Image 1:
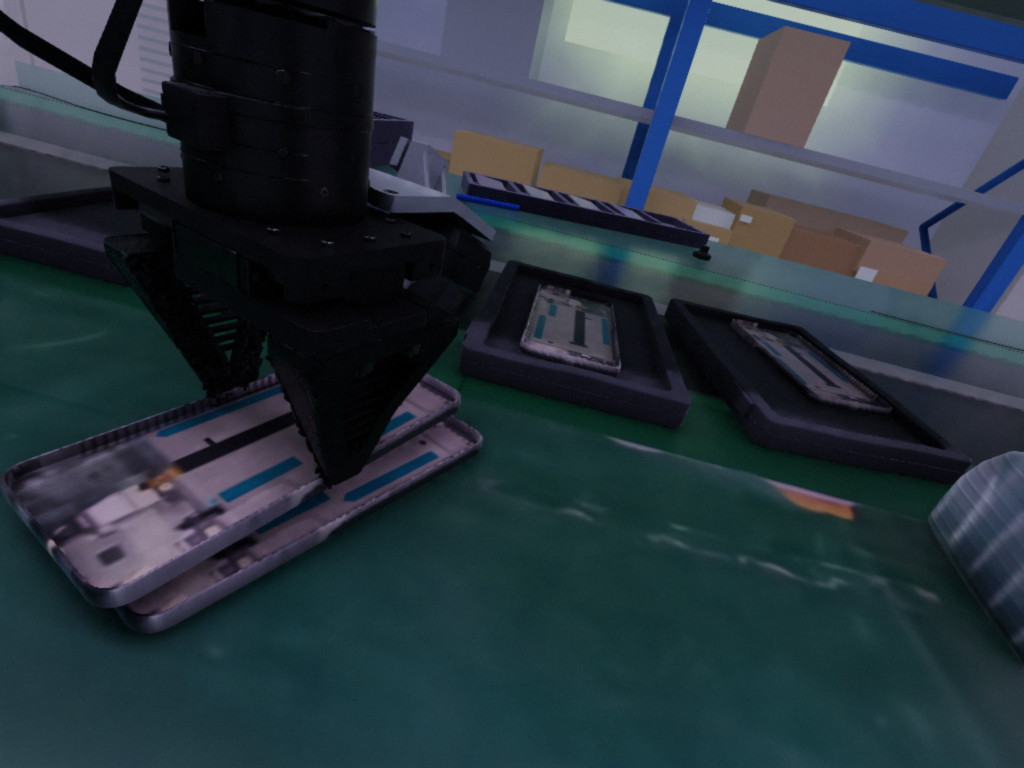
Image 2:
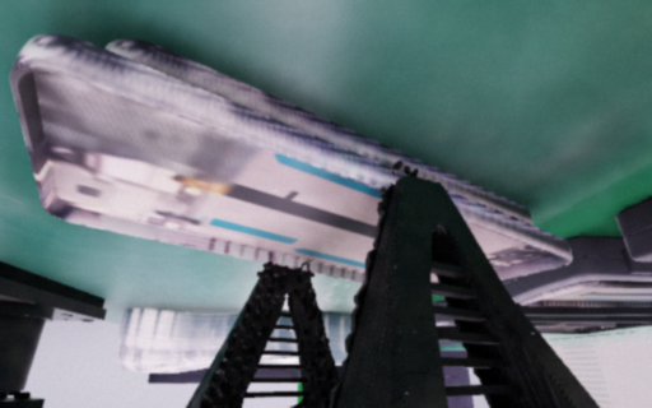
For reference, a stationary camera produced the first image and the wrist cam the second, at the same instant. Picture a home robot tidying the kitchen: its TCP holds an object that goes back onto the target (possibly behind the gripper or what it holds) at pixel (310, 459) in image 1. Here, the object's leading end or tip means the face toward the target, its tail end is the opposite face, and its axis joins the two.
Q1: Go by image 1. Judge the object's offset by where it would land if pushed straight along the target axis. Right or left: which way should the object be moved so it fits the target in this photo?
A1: right

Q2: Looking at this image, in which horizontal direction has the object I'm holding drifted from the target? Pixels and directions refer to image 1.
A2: To the left.

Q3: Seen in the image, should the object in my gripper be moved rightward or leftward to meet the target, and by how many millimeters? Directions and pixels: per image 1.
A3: Rightward, 12.5 mm

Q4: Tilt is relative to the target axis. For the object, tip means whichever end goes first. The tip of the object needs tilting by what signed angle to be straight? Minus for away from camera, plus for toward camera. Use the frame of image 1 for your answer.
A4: +2°

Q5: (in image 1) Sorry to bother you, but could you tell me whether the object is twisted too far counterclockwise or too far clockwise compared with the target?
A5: Counterclockwise

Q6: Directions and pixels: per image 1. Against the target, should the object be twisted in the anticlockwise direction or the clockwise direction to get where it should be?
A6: clockwise

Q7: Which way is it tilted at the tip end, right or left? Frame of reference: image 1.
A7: right

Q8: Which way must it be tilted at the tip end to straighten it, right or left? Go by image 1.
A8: left

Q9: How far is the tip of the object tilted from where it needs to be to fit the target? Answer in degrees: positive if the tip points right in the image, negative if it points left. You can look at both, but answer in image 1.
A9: +3°
